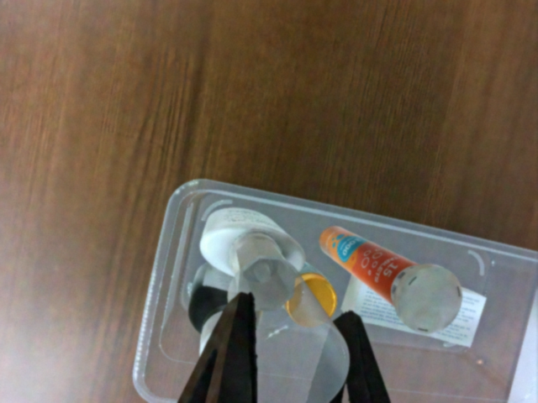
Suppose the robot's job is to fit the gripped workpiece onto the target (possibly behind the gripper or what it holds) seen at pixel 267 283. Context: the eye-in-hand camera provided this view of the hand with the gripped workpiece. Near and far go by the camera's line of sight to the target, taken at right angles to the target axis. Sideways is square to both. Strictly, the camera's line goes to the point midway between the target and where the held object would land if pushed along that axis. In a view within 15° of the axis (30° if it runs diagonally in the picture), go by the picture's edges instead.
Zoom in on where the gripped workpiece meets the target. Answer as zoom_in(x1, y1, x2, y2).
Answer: zoom_in(160, 233, 330, 403)
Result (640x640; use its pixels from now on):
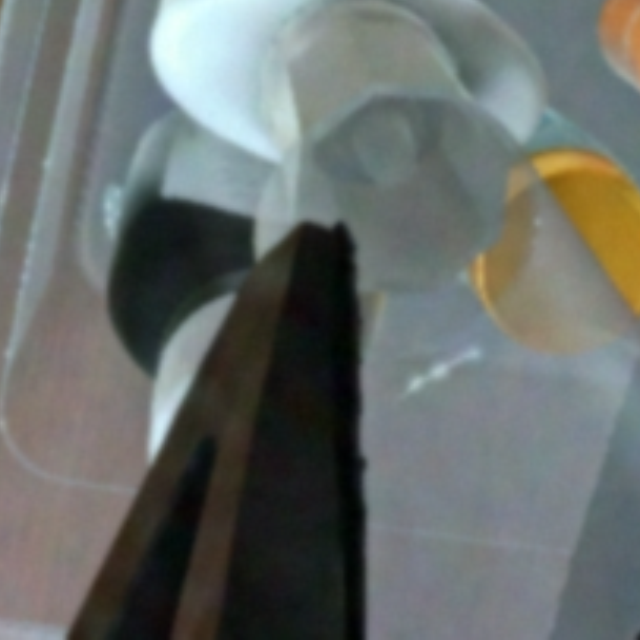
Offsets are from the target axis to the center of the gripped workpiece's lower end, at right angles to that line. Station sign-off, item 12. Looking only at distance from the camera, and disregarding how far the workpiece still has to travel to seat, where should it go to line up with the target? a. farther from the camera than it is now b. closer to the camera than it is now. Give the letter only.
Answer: b
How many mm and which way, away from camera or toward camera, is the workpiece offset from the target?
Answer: 1.5 mm away from the camera.
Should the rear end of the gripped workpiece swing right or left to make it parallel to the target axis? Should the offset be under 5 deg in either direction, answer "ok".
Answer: ok
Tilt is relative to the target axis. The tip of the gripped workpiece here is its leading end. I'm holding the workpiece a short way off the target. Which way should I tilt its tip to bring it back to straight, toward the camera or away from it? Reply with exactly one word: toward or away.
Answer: away
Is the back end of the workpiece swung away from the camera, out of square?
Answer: Yes
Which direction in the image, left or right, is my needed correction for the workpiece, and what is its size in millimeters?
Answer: Right, 1.9 mm
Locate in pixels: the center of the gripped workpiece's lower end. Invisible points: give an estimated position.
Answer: (399, 227)
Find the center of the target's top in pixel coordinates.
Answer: (403, 189)
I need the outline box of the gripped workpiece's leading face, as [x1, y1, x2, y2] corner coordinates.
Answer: [253, 88, 538, 360]
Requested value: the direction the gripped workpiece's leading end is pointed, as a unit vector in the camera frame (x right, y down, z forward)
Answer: [-0.21, -0.18, 0.96]
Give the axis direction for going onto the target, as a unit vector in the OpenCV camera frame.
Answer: [-0.15, -0.09, 0.98]
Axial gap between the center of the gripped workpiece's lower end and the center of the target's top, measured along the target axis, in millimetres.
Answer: 5.7 mm
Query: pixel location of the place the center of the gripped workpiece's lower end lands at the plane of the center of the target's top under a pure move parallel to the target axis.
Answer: (392, 208)
